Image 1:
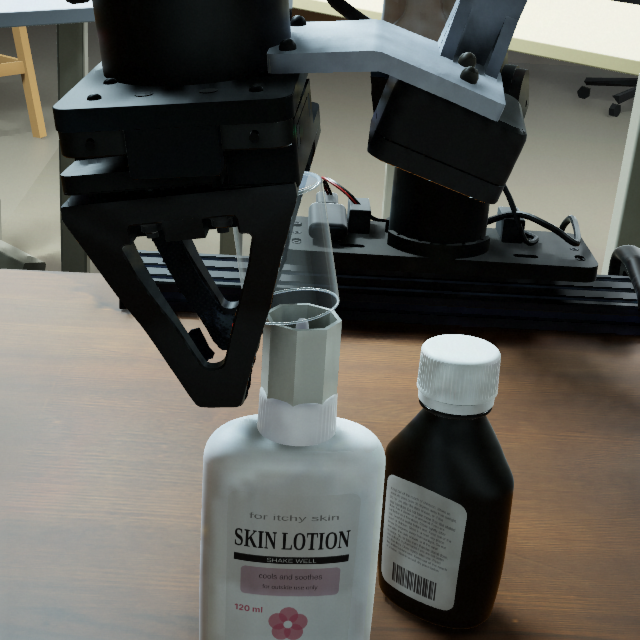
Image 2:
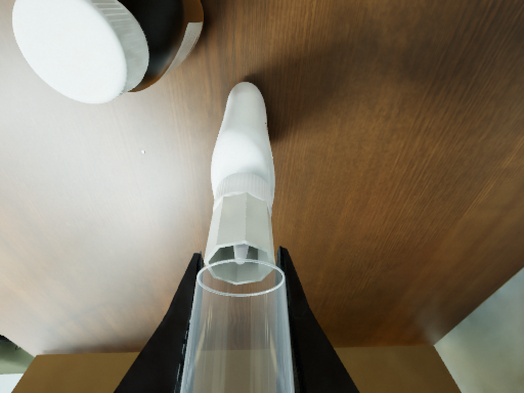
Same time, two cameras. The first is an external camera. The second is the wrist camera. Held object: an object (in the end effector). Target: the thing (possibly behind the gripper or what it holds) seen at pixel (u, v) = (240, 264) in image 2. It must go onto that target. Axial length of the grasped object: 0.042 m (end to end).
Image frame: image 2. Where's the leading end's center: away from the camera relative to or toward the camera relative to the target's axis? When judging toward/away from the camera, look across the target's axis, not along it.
away

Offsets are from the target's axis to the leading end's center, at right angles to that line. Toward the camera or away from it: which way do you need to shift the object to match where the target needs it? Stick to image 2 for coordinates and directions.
Toward

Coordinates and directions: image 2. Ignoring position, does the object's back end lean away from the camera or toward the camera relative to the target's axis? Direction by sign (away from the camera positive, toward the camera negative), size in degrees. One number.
10
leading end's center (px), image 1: (292, 306)
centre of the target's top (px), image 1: (303, 316)
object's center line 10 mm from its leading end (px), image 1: (288, 278)
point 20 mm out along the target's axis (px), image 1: (306, 258)
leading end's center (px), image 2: (241, 279)
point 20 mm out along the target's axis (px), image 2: (237, 321)
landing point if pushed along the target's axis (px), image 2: (241, 270)
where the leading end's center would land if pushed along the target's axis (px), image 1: (291, 316)
